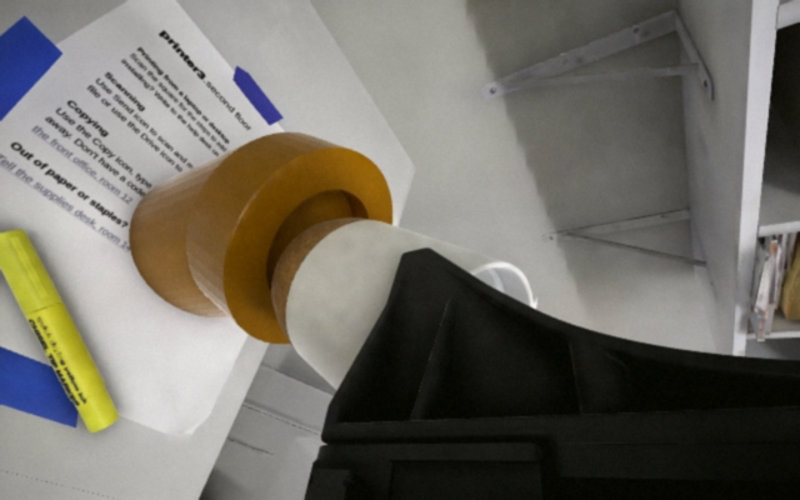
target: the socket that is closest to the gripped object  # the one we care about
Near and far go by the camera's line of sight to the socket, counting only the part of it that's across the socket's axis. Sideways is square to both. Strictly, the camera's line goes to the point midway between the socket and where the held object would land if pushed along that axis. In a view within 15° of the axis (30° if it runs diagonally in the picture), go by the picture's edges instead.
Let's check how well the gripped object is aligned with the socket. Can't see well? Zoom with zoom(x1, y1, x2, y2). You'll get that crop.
zoom(200, 180, 470, 450)
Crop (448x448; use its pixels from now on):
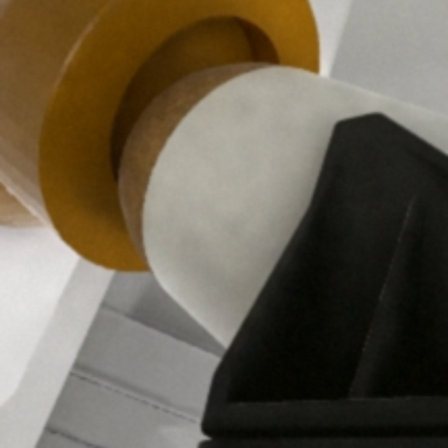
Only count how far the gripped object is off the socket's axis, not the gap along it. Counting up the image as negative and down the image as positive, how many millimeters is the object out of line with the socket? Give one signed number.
+13 mm
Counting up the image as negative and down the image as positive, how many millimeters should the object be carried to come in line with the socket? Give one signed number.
-13 mm
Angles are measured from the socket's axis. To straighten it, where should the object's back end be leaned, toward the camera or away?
It should be leaned away from the camera.
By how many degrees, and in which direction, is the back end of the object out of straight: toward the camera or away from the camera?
12°, toward the camera
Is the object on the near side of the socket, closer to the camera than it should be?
Yes
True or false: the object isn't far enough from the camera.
True
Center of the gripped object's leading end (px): (213, 163)
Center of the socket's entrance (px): (205, 119)
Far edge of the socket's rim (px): (259, 154)
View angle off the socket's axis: 48°
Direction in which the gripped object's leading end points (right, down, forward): [-0.65, -0.27, 0.71]
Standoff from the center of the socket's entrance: 19 mm
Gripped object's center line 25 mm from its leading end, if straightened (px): (259, 193)
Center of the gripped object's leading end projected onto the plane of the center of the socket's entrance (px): (180, 143)
